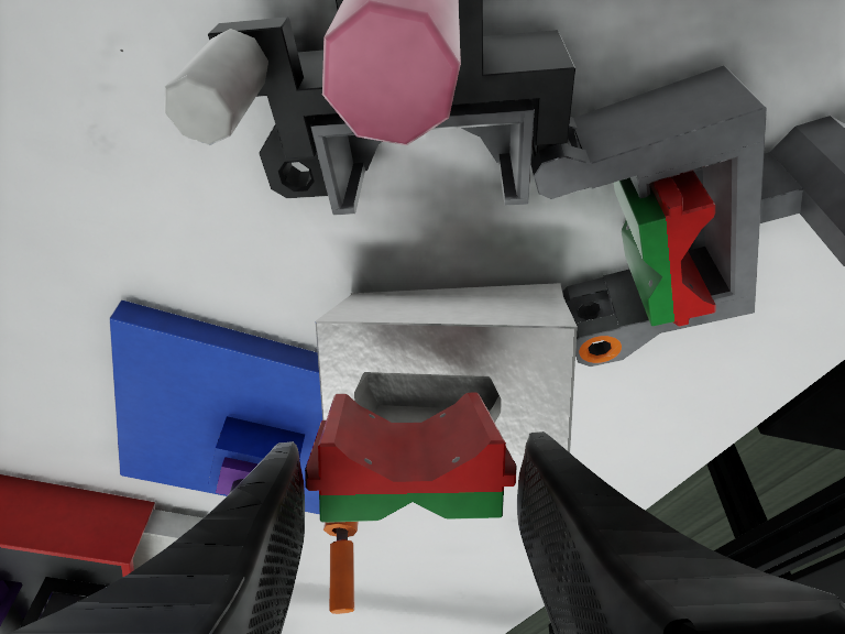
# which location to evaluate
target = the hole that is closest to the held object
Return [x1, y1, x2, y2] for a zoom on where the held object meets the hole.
[240, 220, 570, 550]
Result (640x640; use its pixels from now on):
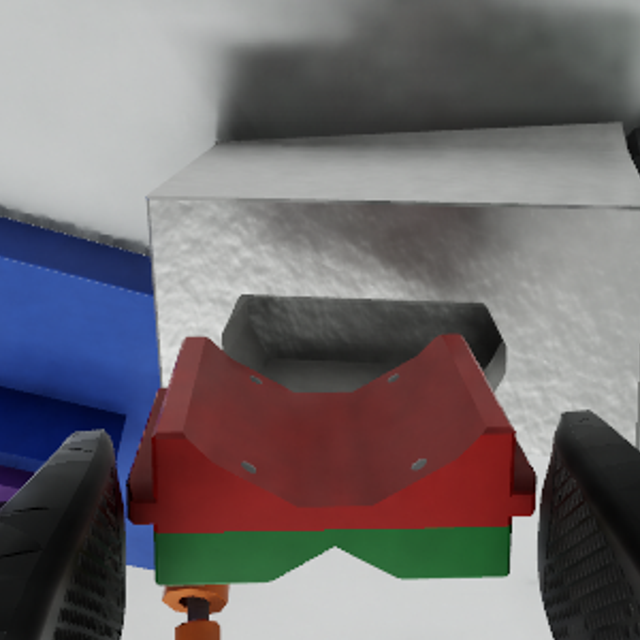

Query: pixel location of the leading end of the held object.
[323, 394]

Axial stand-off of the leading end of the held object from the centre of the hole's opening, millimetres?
23.1 mm

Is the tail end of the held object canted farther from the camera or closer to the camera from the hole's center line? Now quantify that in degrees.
9° closer

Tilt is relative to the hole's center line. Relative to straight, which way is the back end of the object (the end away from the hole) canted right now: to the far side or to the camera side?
Camera side

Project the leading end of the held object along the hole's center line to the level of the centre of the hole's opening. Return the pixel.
[348, 334]

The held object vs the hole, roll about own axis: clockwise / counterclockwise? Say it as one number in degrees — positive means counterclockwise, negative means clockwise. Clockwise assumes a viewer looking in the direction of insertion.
-2

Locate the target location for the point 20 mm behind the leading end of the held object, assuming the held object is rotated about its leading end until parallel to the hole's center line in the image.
[295, 462]

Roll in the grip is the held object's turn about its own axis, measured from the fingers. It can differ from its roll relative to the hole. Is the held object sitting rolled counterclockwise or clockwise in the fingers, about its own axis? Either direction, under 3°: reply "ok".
ok

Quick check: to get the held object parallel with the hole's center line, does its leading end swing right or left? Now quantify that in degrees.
10° right

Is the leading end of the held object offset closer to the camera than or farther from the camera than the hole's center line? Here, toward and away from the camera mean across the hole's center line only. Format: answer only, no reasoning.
closer

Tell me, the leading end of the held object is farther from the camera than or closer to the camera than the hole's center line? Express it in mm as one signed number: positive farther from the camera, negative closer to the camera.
-2.4

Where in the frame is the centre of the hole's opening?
[361, 353]

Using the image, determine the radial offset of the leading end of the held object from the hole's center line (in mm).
4.0
